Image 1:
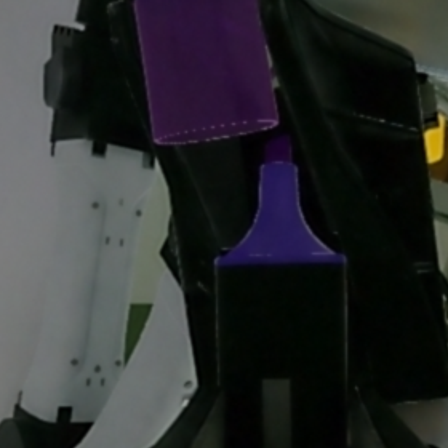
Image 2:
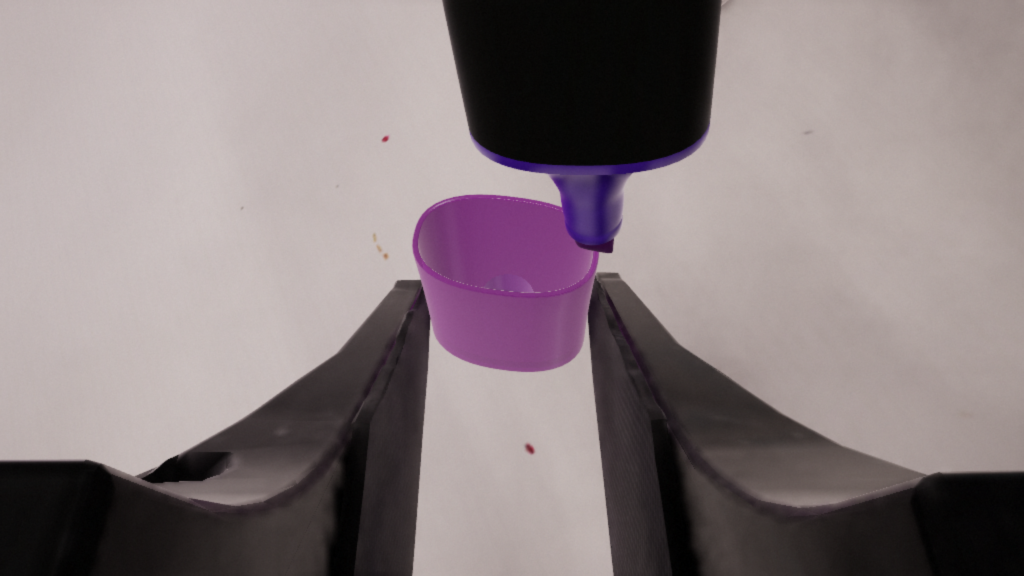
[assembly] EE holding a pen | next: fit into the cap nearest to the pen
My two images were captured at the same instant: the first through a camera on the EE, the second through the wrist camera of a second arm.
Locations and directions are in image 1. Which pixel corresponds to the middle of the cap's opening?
(216,132)

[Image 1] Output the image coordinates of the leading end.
(278,134)

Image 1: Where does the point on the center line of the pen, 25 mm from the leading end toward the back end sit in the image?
(280,252)

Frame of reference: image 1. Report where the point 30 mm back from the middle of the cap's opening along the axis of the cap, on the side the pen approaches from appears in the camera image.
(237,271)

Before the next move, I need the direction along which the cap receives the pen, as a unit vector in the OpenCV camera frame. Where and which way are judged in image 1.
[-0.15, -0.99, -0.07]

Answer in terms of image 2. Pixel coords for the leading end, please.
(596,250)

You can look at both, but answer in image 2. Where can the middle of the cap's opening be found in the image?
(505,243)

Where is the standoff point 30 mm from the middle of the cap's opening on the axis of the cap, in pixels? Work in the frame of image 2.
(500,114)

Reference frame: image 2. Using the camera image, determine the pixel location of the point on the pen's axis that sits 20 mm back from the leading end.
(590,154)

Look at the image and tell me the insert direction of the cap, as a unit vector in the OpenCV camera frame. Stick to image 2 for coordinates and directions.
[0.01, 0.45, 0.89]

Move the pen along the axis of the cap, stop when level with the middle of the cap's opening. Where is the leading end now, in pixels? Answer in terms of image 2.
(595,259)

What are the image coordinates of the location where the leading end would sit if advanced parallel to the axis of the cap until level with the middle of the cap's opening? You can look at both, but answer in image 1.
(276,123)

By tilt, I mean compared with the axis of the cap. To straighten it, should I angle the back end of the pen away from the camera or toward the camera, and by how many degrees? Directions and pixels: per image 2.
Toward the camera, 7 degrees

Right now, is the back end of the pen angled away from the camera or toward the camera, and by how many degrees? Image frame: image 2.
Away from the camera, 7 degrees

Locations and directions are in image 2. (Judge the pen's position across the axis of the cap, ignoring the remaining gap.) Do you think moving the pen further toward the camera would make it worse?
Yes

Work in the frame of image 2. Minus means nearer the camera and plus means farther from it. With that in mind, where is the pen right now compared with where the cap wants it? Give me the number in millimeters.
-1.8 mm

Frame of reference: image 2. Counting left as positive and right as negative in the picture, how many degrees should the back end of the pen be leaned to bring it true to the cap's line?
-6°

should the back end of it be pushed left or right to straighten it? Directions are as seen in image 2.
right

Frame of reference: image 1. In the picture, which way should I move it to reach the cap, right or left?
left

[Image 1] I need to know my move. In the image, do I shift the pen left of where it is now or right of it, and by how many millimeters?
Left of it, 13.0 mm
